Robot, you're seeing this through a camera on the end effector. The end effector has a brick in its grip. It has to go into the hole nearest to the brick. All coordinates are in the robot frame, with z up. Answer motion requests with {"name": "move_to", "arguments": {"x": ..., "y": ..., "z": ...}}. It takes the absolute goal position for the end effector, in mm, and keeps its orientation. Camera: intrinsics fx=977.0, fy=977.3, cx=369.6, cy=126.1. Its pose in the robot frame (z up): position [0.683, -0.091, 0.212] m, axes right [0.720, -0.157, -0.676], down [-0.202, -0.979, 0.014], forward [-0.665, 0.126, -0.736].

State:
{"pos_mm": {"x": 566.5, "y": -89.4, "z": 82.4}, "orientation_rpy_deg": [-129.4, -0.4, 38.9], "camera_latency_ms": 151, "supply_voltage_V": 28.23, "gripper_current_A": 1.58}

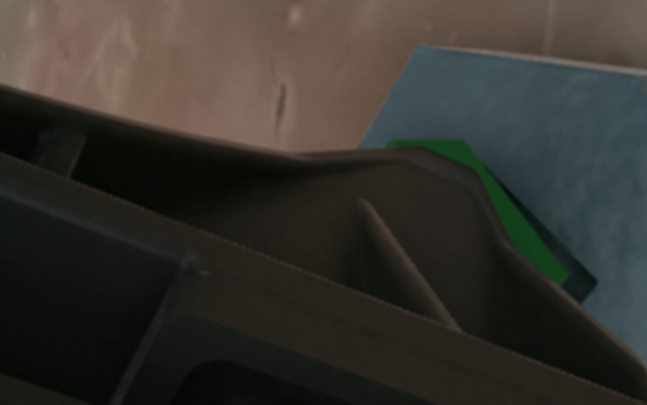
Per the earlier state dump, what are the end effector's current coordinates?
{"x": 566.5, "y": -89.4, "z": 82.4}

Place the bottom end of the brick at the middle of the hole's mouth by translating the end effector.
{"name": "move_to", "arguments": {"x": 566.2, "y": -93.6, "z": 75.5}}

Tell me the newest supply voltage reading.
28.23 V

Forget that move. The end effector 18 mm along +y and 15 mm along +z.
{"name": "move_to", "arguments": {"x": 566.5, "y": -71.4, "z": 97.4}}
